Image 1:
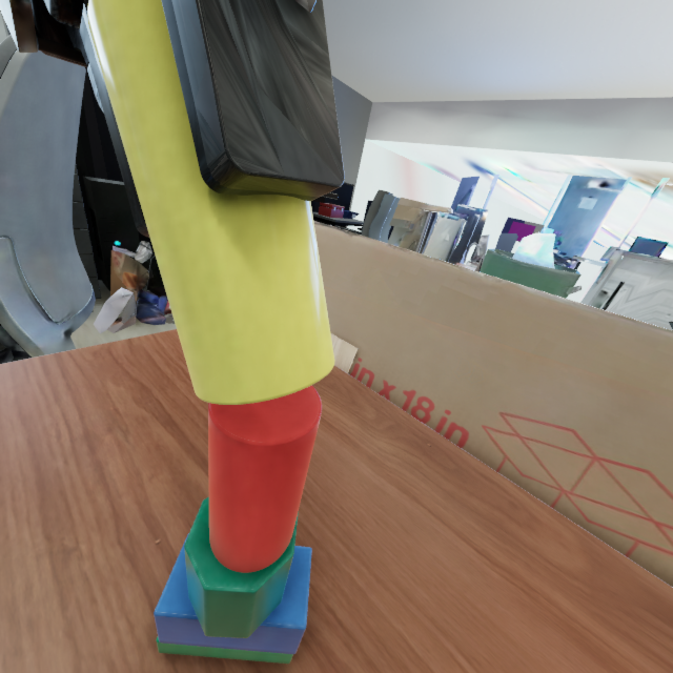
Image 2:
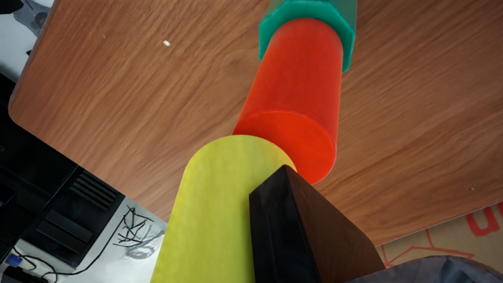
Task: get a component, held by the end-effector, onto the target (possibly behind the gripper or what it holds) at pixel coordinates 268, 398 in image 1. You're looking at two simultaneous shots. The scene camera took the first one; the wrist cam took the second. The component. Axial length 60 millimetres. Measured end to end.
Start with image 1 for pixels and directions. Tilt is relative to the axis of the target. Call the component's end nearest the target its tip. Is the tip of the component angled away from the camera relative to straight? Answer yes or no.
no
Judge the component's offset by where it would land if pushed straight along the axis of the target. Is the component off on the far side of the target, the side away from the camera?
No
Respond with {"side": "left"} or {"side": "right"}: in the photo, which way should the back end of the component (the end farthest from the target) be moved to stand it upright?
{"side": "right"}
